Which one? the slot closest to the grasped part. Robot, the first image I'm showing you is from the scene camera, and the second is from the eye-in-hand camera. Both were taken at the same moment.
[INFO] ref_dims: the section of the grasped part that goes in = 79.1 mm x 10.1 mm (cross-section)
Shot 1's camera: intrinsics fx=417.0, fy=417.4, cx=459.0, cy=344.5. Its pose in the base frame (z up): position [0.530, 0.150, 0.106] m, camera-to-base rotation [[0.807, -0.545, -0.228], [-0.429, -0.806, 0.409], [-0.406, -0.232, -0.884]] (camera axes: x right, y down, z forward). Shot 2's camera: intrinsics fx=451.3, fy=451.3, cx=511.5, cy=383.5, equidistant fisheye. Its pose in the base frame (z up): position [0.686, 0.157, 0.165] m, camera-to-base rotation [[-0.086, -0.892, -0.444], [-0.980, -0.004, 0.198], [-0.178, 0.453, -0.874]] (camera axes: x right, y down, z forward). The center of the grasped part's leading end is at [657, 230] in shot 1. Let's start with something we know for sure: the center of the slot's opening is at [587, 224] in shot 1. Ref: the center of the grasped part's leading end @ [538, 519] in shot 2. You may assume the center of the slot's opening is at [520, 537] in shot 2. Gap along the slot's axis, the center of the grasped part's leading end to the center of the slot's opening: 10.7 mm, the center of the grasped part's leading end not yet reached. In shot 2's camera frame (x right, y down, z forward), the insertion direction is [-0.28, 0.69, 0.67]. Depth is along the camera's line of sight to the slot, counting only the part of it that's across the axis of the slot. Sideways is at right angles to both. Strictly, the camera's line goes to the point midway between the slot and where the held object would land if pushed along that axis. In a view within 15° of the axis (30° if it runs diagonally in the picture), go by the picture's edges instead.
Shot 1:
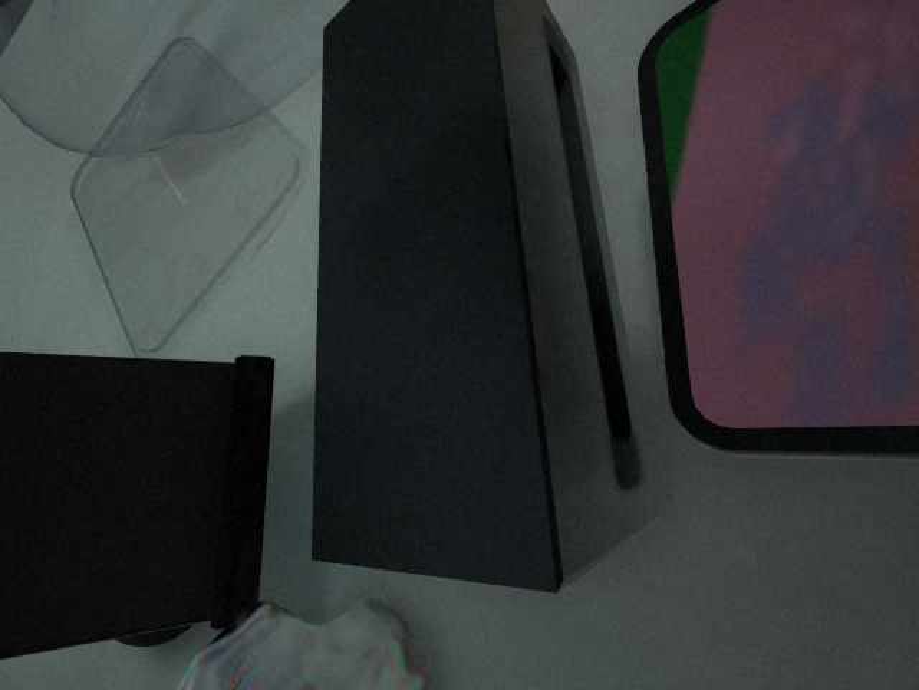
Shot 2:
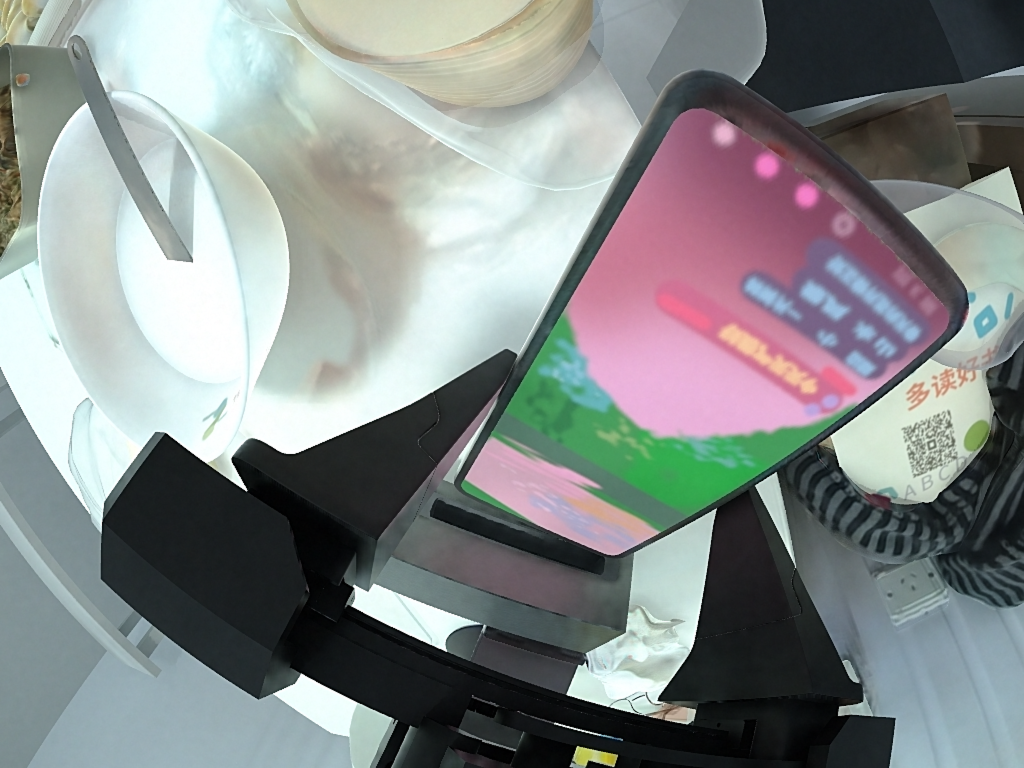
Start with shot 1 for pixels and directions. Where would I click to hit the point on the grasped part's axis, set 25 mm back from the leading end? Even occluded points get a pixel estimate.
[840, 169]

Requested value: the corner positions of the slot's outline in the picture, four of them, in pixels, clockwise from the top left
[547, 38], [569, 75], [633, 441], [612, 442]

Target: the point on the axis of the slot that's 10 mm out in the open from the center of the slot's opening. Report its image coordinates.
[642, 202]

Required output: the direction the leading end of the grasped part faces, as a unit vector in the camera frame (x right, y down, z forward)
[-0.71, 0.16, 0.69]

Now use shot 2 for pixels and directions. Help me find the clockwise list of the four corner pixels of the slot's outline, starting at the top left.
[436, 495], [605, 554], [602, 576], [428, 515]

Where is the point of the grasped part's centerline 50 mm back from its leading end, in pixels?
[593, 470]

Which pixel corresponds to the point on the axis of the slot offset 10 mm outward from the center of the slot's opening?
[527, 527]

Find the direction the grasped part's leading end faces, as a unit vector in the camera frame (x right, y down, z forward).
[-0.32, 0.56, 0.77]

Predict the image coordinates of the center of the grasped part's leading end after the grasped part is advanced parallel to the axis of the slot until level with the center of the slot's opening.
[530, 530]

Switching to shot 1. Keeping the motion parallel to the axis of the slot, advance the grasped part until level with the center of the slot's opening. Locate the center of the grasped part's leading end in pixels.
[599, 250]

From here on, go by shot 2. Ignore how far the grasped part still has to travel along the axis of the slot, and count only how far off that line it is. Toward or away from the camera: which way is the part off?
Away from the camera

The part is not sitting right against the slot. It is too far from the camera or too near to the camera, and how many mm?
Too far from the camera, by 6.2 mm.

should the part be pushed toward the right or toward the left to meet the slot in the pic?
toward the left

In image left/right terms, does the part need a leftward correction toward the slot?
Yes

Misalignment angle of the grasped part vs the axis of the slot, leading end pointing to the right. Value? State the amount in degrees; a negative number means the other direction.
-7

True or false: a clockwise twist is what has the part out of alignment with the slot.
True

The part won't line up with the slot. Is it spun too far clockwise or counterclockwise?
It's spun 3° too far clockwise.

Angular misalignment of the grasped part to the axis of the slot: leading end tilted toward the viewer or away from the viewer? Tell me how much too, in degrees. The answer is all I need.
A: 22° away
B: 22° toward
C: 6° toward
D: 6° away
D

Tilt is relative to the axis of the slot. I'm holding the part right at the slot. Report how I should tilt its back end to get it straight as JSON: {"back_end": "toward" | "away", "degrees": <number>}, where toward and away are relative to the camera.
{"back_end": "away", "degrees": 6}

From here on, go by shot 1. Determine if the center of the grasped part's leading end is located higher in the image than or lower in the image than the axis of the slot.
Lower
